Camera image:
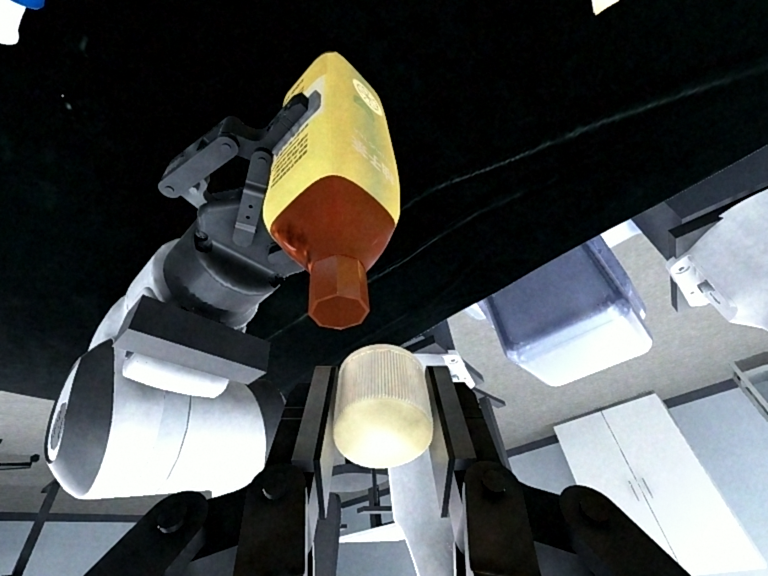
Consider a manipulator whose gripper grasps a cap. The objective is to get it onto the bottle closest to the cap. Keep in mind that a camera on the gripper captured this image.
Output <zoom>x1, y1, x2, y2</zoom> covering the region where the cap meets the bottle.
<zoom>260, 250, 490, 480</zoom>
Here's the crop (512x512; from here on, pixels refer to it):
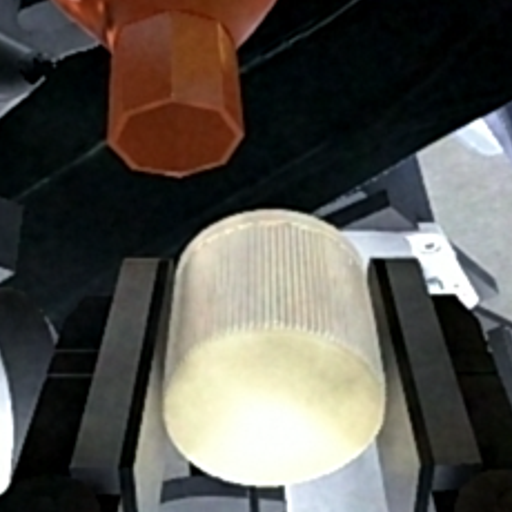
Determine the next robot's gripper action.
Tilt the cap's back end 5° right and 24° to the far side, pivoting on its leading end. Shift the cap 14.3 mm left. Then push it straight on.
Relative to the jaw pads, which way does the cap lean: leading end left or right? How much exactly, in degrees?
0°
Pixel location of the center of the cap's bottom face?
(272, 285)
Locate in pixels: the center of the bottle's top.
(176, 139)
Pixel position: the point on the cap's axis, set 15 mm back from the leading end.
(274, 356)
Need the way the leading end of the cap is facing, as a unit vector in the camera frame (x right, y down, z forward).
[-0.02, -0.44, 0.90]
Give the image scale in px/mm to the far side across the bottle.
3.3
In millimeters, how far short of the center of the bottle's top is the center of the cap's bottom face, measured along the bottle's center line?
30.0 mm
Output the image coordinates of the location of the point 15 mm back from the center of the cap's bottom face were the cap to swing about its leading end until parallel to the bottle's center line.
(283, 380)
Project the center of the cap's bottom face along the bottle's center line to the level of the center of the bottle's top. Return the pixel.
(255, 134)
